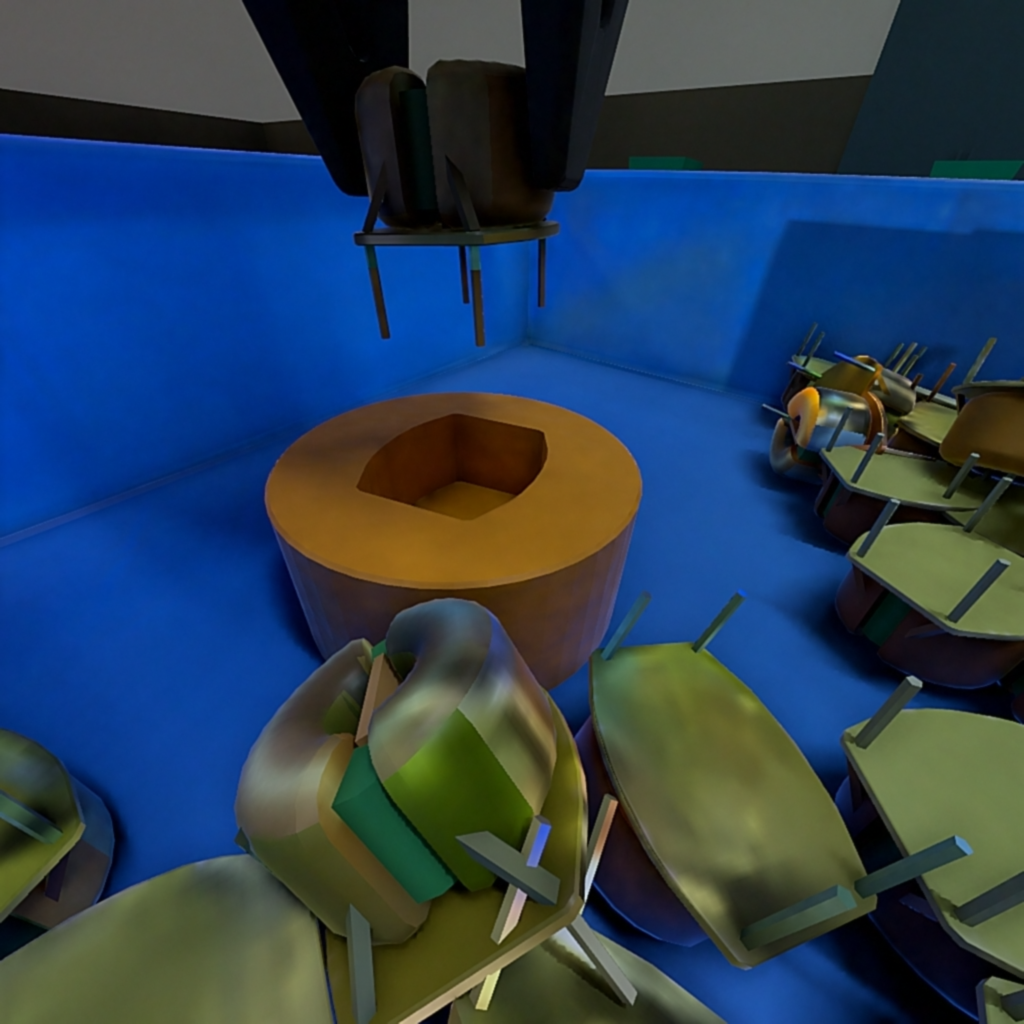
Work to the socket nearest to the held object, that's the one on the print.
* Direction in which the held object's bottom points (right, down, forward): [0.02, 0.81, 0.58]
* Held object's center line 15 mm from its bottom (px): [464, 213]
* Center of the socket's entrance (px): [460, 456]
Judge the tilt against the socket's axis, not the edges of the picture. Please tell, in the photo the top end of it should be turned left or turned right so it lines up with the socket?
right
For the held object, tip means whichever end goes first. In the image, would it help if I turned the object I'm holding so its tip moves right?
No
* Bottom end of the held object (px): [472, 320]
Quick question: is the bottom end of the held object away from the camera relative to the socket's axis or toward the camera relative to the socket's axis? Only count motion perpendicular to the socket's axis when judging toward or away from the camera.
Away
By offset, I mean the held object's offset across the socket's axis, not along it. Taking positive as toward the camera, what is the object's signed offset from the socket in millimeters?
-7.2 mm
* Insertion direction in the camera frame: [-0.03, 0.81, 0.59]
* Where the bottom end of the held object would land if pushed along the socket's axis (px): [474, 438]
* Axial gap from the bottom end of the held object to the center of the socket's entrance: 2.20 cm
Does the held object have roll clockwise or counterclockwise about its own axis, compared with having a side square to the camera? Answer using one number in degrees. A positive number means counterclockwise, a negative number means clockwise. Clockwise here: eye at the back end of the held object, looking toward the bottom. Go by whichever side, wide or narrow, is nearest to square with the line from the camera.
-26
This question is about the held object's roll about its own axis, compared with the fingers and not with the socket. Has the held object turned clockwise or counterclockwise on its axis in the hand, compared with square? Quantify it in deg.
3 degrees clockwise
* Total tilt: 3 degrees
